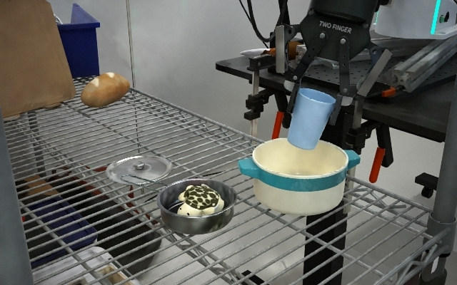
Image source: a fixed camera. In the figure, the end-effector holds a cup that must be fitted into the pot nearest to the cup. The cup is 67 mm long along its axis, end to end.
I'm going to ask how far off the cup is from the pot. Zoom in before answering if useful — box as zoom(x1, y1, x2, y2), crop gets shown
zoom(170, 20, 360, 210)
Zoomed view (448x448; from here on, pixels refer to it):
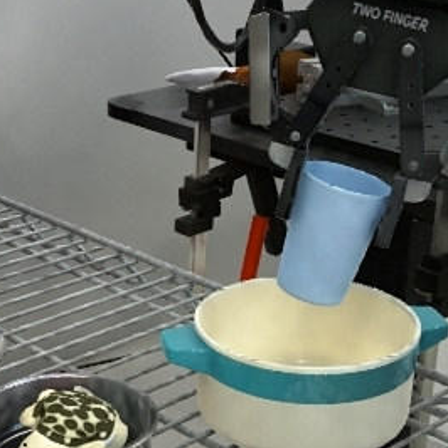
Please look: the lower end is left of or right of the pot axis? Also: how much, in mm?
Right, 0.7 mm
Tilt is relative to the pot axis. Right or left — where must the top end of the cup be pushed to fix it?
It must be pushed to the left.
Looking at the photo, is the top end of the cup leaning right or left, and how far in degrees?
Right, 14.1°
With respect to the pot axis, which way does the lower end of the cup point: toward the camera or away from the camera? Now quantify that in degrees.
Toward, 2.3°
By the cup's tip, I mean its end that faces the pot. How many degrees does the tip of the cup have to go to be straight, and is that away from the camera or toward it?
2.3°, away from the camera
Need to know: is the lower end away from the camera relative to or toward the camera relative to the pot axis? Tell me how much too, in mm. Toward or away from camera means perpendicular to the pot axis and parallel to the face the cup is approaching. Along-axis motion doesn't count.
Can't tell exactly from this view: somewhere between 11.0 mm toward and 1.0 mm toward. I'd look again from closer, or from another side.
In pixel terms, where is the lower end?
(309, 291)
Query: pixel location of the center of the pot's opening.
(306, 318)
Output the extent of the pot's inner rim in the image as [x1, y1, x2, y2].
[198, 276, 415, 367]
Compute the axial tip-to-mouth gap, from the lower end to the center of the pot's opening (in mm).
18.4 mm
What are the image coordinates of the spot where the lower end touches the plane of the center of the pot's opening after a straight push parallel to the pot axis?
(307, 322)
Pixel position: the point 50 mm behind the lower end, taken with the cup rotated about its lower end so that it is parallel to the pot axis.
(314, 204)
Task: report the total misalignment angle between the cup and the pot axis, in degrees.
14.3°
